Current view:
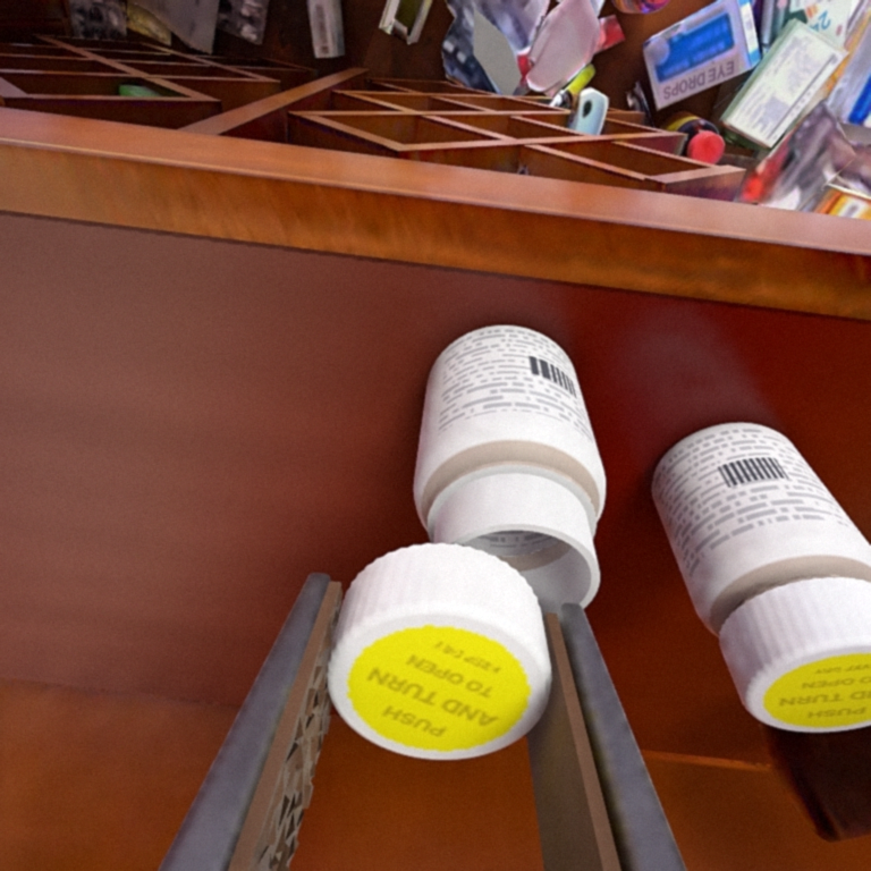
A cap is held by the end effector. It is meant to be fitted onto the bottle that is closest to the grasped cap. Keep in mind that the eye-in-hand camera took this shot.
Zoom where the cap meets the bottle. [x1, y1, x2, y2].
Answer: [250, 350, 760, 860]
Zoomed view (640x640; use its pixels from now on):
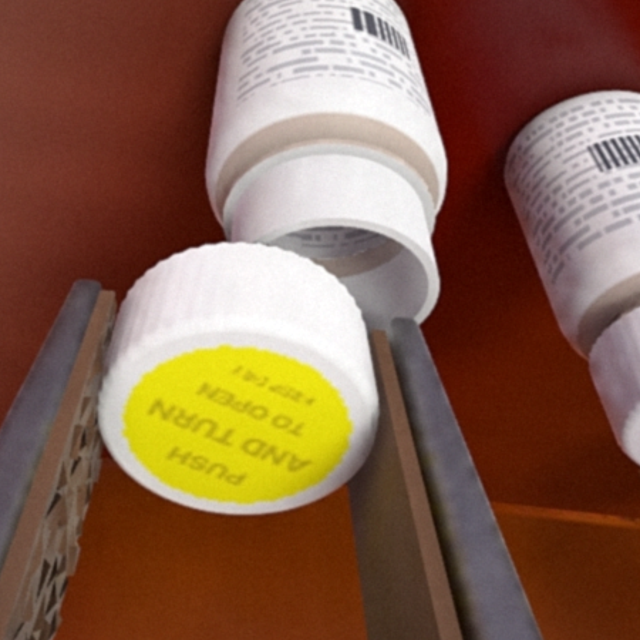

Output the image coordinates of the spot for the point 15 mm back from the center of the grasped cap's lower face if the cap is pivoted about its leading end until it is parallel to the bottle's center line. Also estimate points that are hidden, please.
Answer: (234, 442)

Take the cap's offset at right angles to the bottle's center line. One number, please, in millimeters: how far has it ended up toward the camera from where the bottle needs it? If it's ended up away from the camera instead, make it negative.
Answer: -6.4 mm

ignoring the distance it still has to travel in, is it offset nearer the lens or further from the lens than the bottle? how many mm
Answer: further from the lens, 6.4 mm

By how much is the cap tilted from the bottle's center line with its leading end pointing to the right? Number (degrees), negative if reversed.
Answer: -1.5

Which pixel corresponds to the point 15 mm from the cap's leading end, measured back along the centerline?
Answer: (236, 430)

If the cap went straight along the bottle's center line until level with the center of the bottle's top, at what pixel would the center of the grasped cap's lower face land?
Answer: (241, 316)

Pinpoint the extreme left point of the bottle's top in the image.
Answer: (226, 289)

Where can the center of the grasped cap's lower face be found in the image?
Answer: (239, 343)

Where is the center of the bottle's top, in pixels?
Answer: (331, 291)

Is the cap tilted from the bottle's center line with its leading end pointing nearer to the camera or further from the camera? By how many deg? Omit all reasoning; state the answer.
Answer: Further, 10.2 degrees

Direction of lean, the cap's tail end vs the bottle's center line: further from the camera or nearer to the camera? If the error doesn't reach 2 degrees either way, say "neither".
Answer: Nearer

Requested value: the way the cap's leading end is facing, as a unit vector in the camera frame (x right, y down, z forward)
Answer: [0.04, -0.44, 0.89]
